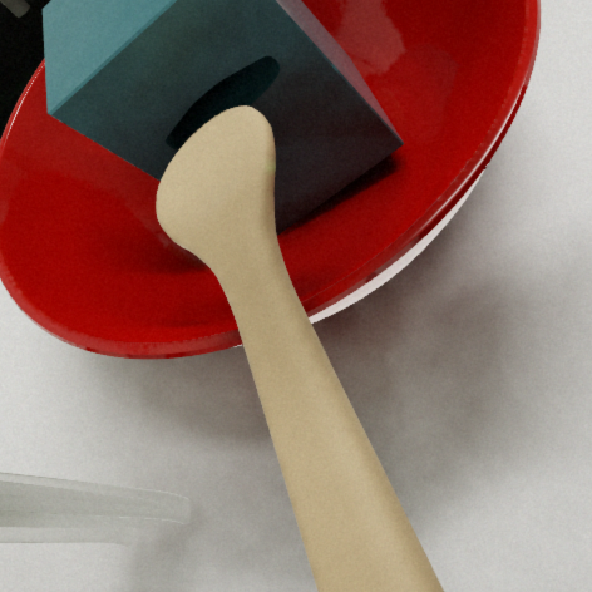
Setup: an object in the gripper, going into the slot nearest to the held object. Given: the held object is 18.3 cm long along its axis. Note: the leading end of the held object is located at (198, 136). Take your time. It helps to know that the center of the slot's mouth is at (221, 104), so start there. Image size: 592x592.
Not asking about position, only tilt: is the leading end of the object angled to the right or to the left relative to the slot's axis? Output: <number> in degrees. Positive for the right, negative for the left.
-3
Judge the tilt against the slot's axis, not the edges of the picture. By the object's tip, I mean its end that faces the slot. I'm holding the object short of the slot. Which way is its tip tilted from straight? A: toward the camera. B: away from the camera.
B
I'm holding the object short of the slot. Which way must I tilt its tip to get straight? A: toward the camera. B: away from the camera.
A
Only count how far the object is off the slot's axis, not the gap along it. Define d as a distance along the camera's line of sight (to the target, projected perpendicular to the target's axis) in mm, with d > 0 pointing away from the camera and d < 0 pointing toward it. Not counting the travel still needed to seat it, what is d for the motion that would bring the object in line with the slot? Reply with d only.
6
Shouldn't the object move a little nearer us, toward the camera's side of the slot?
No
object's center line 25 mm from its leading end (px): (223, 198)
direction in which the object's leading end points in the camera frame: [-0.31, -0.53, 0.79]
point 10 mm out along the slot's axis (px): (230, 131)
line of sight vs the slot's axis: 40°
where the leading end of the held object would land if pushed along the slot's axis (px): (186, 94)
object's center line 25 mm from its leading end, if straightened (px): (224, 221)
